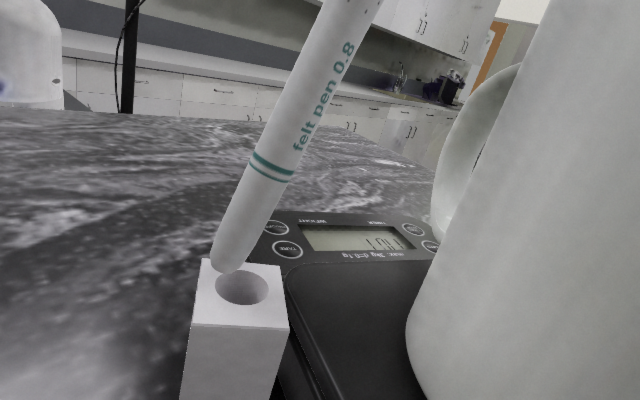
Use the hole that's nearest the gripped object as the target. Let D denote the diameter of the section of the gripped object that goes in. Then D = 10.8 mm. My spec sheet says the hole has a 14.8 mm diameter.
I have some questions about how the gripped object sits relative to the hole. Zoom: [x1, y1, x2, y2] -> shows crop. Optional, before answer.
[90, 140, 300, 350]
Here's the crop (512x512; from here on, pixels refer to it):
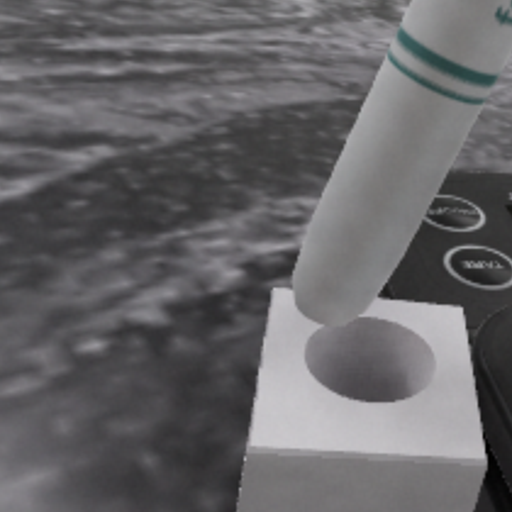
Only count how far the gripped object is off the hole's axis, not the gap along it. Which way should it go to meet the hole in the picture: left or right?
Right
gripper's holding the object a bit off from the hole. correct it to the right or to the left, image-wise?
to the right
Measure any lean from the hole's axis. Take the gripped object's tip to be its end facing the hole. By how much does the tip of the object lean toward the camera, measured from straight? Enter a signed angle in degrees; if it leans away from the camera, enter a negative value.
5°
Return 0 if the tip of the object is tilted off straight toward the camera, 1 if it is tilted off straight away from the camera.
0
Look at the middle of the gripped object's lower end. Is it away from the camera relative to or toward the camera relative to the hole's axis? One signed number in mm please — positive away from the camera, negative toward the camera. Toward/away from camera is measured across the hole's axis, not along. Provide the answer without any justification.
-0.6
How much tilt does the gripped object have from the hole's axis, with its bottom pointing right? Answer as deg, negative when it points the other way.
-13
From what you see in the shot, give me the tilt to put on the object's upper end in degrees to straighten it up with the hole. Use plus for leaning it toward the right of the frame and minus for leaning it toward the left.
-13°
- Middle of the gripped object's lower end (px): (320, 313)
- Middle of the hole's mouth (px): (371, 357)
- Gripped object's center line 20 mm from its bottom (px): (397, 158)
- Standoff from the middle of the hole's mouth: 5.3 mm
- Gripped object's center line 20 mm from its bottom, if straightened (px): (351, 151)
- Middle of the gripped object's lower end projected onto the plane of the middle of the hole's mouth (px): (313, 351)
